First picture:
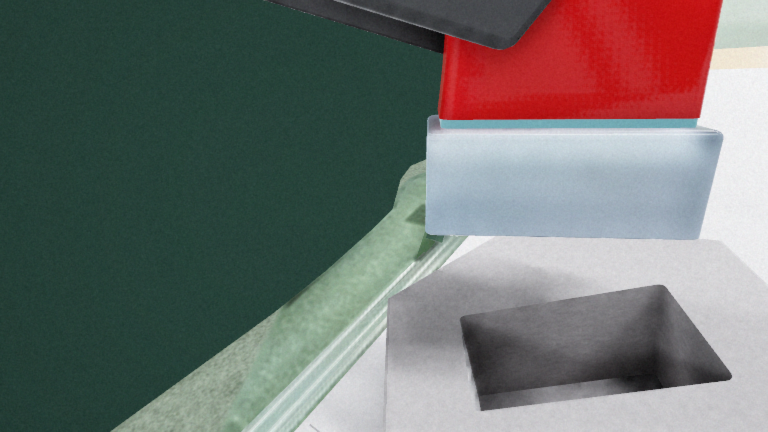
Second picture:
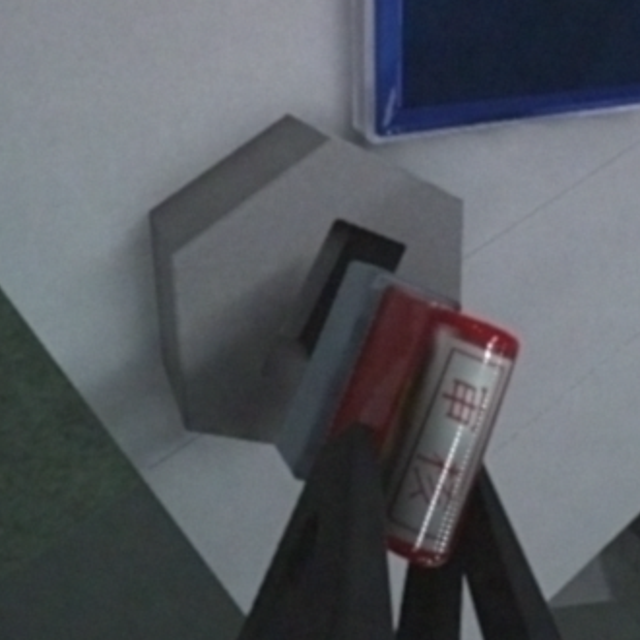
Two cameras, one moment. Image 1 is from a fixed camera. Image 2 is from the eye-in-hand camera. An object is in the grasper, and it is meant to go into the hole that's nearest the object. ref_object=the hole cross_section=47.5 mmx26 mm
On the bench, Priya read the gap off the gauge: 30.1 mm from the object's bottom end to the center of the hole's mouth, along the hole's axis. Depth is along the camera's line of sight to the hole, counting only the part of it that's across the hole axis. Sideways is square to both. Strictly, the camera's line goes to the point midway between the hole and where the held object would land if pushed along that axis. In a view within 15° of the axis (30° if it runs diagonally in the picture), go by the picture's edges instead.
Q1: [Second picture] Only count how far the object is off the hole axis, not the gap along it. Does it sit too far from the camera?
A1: No.
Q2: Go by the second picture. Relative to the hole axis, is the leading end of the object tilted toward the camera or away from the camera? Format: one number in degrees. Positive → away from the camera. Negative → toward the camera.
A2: 17.4
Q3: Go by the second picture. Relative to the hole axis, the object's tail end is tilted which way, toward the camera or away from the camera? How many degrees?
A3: Toward, 17.4 degrees
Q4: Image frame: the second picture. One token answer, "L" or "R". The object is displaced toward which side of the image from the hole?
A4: L
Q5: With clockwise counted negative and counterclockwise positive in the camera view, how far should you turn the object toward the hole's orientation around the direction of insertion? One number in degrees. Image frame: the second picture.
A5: +1.7°
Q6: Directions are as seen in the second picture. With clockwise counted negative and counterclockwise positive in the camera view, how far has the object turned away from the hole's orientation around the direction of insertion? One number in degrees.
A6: -1.7°
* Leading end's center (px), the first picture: (542, 214)
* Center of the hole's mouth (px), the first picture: (575, 343)
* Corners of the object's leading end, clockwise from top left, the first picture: (426, 195), (637, 197), (702, 241), (425, 235)
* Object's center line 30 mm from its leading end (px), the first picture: (561, 48)
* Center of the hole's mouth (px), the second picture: (336, 307)
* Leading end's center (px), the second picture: (357, 367)
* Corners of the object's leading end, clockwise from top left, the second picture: (351, 259), (432, 293), (364, 476), (273, 449)
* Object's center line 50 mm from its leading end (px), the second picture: (452, 435)
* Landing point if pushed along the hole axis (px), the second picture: (312, 311)
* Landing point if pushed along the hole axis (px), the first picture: (552, 322)
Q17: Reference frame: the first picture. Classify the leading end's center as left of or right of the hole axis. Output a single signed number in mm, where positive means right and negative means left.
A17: -4
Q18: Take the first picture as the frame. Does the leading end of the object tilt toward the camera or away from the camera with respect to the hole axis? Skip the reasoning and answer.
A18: Toward
